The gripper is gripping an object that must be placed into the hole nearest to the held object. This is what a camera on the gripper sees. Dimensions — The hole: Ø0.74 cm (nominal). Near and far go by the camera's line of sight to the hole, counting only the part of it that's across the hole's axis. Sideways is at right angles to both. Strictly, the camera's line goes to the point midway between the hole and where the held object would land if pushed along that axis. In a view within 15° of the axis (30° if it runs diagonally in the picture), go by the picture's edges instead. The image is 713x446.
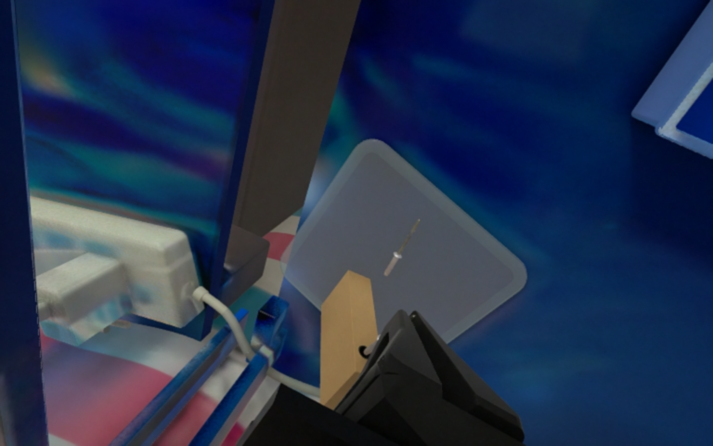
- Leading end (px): (365, 352)
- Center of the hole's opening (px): (365, 352)
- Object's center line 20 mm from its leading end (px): (384, 338)
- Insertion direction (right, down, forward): [-0.52, 0.72, 0.46]
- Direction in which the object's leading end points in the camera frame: [-0.49, 0.59, 0.65]
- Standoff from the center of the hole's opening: 2.3 mm
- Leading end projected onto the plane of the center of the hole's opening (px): (363, 355)

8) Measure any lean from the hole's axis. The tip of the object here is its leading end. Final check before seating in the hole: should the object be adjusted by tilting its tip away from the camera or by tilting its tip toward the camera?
It should be adjusted by tilting its tip 12° toward the camera.

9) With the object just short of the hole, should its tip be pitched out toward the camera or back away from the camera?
Out toward the camera

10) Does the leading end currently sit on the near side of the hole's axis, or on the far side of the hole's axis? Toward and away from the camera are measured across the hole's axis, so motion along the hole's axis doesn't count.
Near side

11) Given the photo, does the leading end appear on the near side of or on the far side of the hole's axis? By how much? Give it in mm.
3.1 mm to the near side
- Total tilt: 14°
